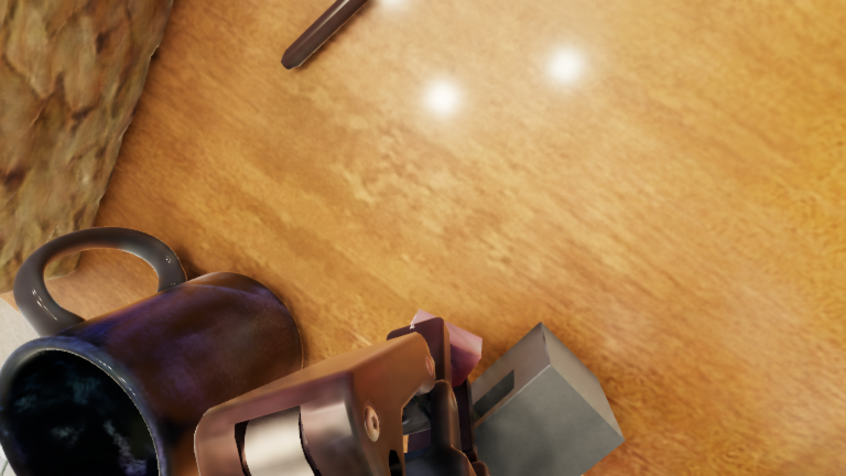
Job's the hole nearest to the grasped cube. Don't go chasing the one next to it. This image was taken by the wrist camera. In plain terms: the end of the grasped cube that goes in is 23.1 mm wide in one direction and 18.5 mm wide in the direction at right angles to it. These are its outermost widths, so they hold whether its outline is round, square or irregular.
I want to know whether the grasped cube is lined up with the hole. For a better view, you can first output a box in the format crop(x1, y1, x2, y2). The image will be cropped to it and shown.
crop(410, 310, 560, 460)
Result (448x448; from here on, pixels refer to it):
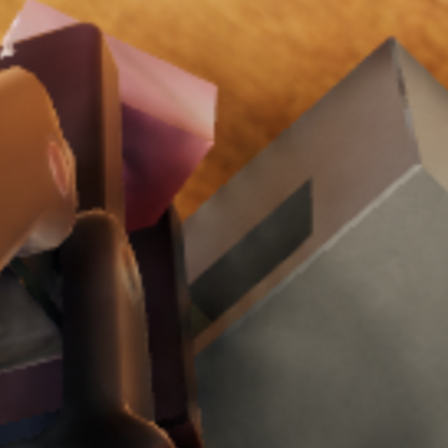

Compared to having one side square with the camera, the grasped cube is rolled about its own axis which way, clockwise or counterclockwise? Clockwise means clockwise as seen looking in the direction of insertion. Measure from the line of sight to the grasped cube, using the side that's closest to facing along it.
Clockwise

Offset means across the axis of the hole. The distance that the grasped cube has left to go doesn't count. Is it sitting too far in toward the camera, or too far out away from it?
Too far in toward the camera

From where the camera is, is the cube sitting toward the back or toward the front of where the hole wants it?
front
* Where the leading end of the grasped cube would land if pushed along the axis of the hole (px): (248, 270)
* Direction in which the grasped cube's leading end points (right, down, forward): [0.84, 0.54, -0.02]

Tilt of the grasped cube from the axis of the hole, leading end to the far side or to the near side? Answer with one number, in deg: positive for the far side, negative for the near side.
0
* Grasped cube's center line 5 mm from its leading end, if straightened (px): (136, 155)
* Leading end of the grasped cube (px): (164, 184)

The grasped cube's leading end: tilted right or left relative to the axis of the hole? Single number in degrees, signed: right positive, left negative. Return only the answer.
13

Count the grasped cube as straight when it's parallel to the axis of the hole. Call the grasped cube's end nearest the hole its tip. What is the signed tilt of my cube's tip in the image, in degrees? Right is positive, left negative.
13°
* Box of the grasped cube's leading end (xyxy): [108, 85, 216, 289]

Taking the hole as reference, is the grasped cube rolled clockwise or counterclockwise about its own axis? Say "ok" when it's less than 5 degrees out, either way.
ok
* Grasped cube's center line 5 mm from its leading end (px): (130, 162)
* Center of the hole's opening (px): (242, 265)
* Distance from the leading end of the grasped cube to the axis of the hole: 3.4 mm
